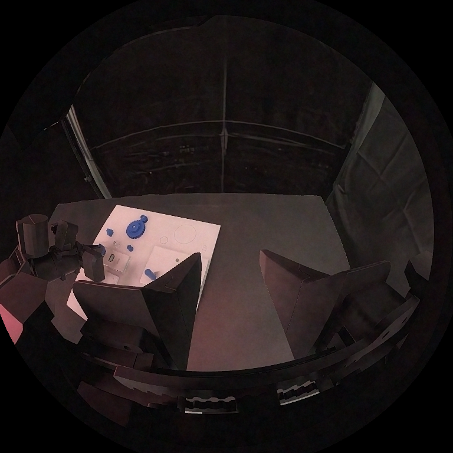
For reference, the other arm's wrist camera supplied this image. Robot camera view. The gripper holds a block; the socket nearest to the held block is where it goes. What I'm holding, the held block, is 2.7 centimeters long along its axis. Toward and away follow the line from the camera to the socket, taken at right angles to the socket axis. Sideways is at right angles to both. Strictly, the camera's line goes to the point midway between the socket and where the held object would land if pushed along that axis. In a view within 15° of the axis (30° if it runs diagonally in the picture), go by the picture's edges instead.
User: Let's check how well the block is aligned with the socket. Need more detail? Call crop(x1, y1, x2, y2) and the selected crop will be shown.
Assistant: crop(70, 210, 170, 310)
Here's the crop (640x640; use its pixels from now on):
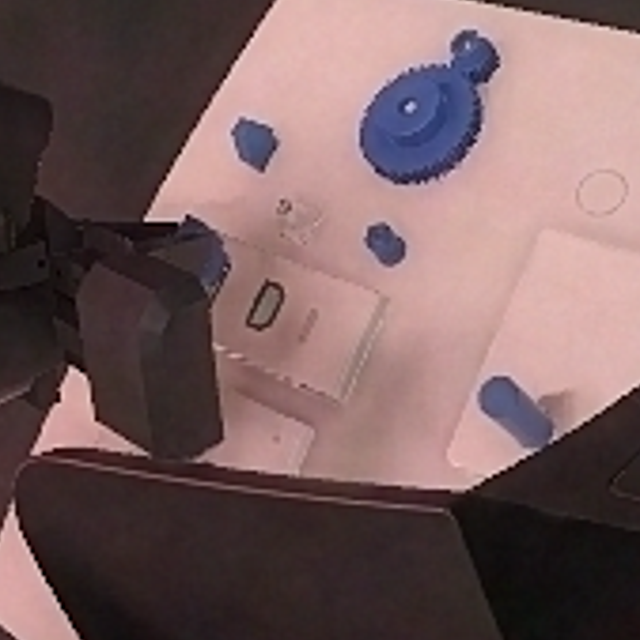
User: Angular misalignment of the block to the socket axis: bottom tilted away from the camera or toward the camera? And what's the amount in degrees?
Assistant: Hard to tell from this view: probably between 25.0° toward and 11.0° away. I'd look again from closer, or from another side.
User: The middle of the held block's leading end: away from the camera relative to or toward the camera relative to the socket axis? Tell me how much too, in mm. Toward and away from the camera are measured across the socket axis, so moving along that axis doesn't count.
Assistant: Unclear from this view: somewhere between 2.0 mm away and 12.0 mm away. A closer look or another angle would help.
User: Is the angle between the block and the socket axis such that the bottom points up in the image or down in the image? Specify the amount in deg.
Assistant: Can't tell exactly from this view: somewhere between 20.0° up and 16.0° down. I'd look again from closer, or from another side.
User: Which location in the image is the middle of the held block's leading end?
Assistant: (217, 270)
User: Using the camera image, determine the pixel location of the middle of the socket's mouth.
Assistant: (266, 306)
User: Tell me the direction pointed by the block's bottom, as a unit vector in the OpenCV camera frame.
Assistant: [-0.03, 0.58, 0.81]
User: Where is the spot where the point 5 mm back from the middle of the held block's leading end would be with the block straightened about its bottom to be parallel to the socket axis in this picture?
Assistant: (210, 265)
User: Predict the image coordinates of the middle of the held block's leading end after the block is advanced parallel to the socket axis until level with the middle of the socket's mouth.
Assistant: (256, 304)
